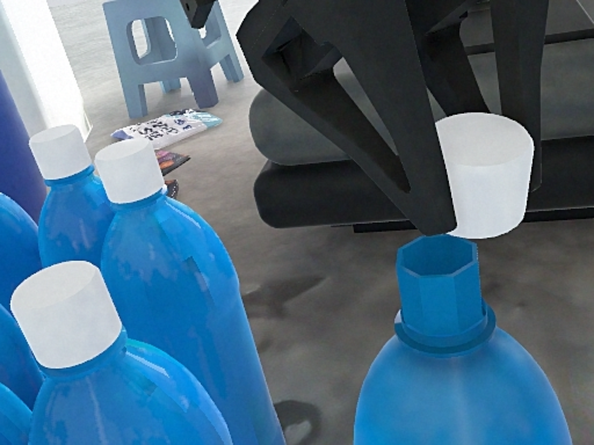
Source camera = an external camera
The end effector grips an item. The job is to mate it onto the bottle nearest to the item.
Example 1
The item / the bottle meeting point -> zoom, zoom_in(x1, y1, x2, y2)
zoom_in(324, 60, 594, 330)
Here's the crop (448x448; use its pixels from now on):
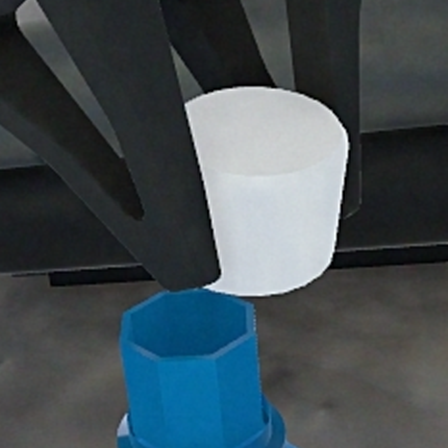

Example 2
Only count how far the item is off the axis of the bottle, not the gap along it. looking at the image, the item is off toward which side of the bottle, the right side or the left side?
the right side

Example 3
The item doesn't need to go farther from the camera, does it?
No, it doesn't.

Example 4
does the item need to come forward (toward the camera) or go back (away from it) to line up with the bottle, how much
forward, 11.2 mm

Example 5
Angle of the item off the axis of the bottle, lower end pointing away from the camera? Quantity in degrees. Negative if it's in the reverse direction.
10

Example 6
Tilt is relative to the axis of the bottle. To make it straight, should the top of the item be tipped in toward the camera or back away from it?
It should be tipped 10 degrees back away from the camera.

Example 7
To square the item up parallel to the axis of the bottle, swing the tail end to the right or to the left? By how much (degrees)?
6 degrees left

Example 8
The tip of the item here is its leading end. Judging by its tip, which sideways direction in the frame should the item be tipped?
Right

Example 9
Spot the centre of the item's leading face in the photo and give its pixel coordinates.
[245, 241]

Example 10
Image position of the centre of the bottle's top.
[186, 323]

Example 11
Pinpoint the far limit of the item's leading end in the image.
[240, 192]

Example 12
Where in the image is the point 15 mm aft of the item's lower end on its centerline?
[250, 173]

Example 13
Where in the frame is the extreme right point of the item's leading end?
[333, 240]

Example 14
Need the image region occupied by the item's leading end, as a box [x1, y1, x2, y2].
[160, 193, 334, 295]

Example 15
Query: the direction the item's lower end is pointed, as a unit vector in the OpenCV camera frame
[0.11, 0.77, 0.62]

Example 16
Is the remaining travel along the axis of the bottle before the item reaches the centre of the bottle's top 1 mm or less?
No

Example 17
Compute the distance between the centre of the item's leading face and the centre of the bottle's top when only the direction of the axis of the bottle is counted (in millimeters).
9.5

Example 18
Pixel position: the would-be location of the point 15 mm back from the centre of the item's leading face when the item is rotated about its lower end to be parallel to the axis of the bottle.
[239, 166]

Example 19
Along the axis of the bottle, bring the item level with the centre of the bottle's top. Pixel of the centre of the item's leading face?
[249, 285]

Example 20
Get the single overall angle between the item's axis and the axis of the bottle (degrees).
12
